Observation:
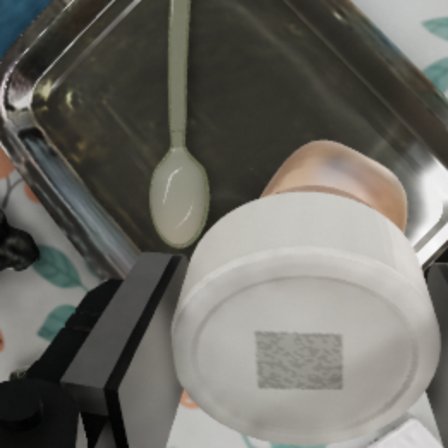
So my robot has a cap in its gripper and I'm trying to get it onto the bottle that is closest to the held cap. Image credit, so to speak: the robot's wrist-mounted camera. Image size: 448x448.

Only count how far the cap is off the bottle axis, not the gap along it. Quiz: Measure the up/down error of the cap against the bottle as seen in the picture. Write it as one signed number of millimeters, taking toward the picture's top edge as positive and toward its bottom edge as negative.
-2 mm

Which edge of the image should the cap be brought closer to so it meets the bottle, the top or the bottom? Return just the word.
top

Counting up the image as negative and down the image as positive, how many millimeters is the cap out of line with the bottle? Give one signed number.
+2 mm

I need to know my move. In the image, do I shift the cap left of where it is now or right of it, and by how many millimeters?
Right of it, 2 mm

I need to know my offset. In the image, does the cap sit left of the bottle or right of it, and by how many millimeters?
Left of it, 2 mm

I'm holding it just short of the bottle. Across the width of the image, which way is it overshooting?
To the left.

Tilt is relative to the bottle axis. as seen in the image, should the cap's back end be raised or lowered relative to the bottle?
it should be raised.

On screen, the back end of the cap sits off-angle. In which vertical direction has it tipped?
Down

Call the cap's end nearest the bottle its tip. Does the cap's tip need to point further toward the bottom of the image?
Yes
